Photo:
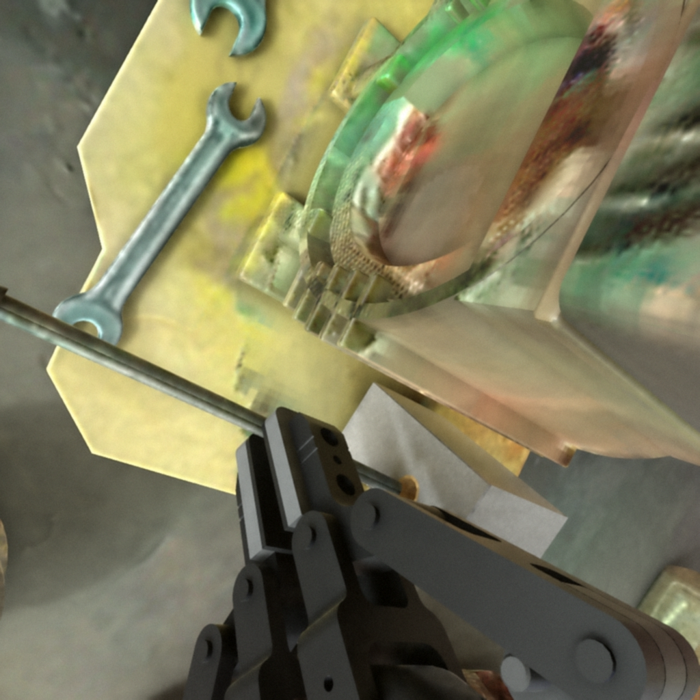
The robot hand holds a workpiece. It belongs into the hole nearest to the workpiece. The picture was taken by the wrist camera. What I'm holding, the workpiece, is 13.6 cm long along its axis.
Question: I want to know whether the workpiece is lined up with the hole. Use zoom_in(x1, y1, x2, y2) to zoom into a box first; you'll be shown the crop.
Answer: zoom_in(350, 440, 450, 540)
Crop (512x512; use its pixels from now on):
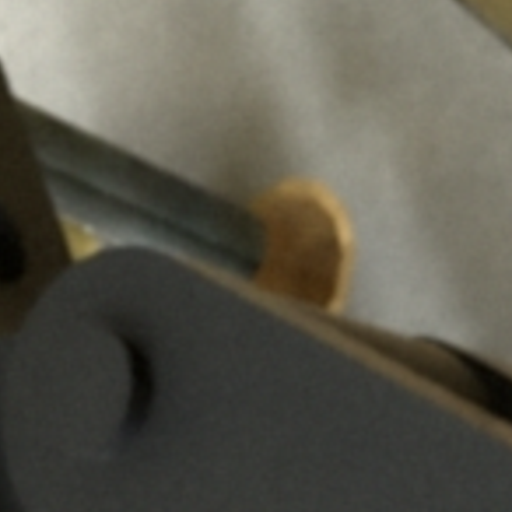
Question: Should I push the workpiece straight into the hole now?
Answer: Not yet. Swing the workpiece's tail end 4 degrees down in the image, pivoting on its leading end. Shift the workpiece 4.8 mm towards the camera. Then push it straight in.
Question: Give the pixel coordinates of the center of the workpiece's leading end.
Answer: [237, 249]
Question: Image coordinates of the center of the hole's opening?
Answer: [285, 269]
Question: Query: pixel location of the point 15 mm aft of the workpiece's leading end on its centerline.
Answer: [85, 179]
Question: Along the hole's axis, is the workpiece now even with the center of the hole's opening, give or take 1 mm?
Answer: yes
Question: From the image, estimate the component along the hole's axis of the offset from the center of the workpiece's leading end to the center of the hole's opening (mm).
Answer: 0.2 mm
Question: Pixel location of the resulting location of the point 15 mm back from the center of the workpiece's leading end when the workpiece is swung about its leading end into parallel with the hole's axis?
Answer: [81, 193]
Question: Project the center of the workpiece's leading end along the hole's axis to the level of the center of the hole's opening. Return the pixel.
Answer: [239, 250]
